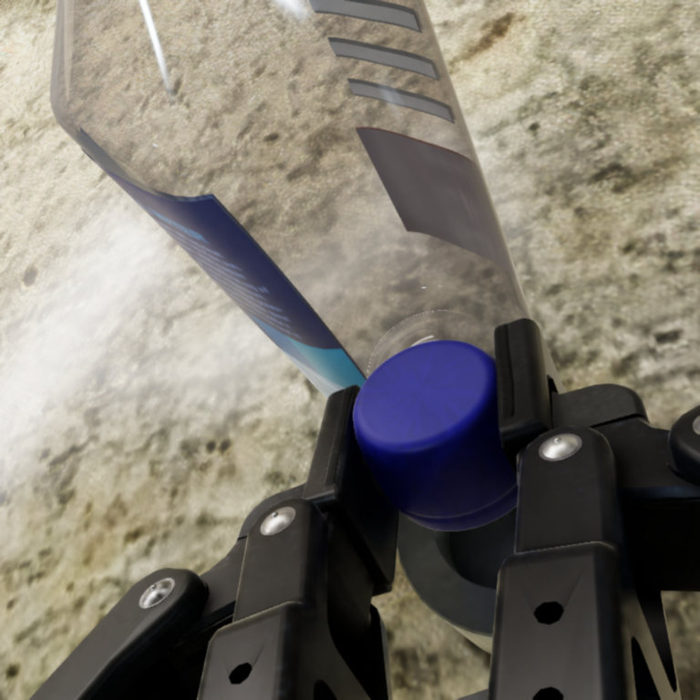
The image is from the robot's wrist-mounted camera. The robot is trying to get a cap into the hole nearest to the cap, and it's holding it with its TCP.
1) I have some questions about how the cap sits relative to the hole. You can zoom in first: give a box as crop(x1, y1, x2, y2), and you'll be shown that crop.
crop(310, 290, 650, 630)
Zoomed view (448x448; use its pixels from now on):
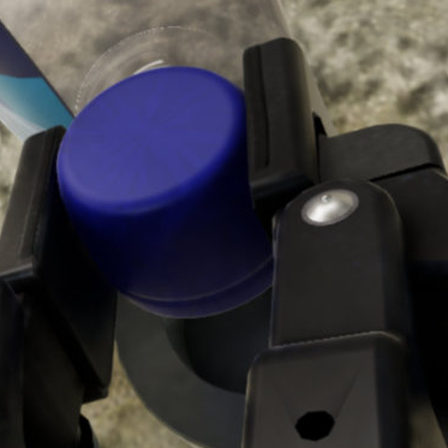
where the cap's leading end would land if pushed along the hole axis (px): (256, 307)
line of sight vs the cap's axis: 42.4°
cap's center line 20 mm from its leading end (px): (158, 140)
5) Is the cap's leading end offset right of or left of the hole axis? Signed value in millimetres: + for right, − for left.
0.6
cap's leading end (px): (205, 233)
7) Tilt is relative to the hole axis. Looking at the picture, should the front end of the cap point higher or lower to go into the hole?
higher
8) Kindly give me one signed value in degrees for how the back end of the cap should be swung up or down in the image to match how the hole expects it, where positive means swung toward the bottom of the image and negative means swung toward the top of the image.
+15.6°
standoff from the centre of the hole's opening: 32.5 mm
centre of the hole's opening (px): (252, 298)
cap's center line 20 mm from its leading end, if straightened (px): (164, 173)
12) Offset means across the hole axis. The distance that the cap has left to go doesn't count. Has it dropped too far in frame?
Yes
